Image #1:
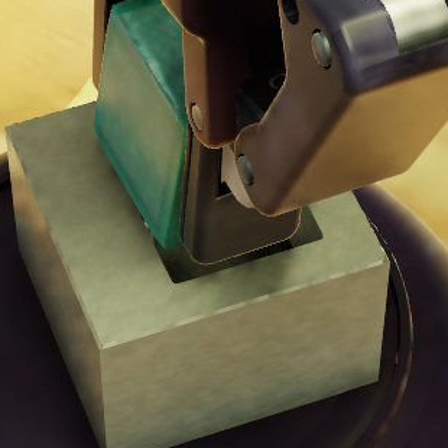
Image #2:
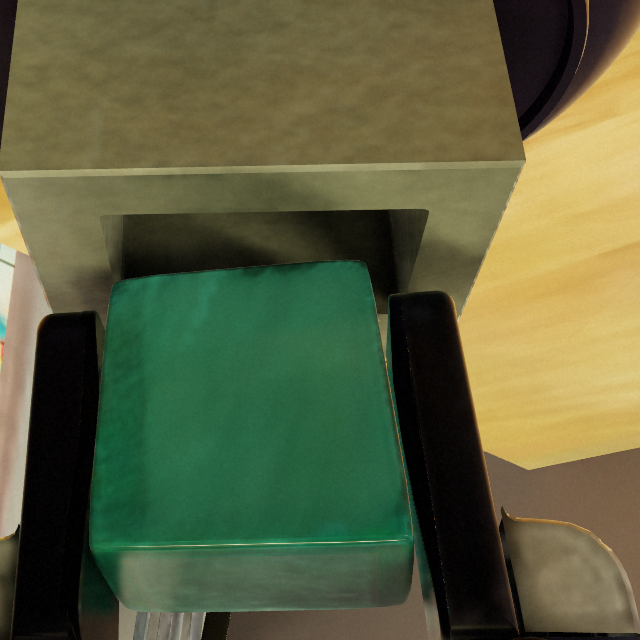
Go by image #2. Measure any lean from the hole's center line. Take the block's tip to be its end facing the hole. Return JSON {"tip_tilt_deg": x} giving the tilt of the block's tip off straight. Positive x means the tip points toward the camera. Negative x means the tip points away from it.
{"tip_tilt_deg": -6}

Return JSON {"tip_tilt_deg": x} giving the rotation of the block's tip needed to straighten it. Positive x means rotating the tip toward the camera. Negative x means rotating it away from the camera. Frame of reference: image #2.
{"tip_tilt_deg": 6}

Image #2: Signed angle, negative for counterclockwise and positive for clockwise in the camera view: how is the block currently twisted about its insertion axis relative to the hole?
-6°

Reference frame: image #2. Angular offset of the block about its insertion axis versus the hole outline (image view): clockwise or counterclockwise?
counterclockwise

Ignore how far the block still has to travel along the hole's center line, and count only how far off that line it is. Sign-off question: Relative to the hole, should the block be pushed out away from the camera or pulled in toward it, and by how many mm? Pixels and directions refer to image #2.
In toward the camera, 5.0 mm

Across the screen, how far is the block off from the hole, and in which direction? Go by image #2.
2.0 mm to the left

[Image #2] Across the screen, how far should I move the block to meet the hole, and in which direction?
2.0 mm to the right
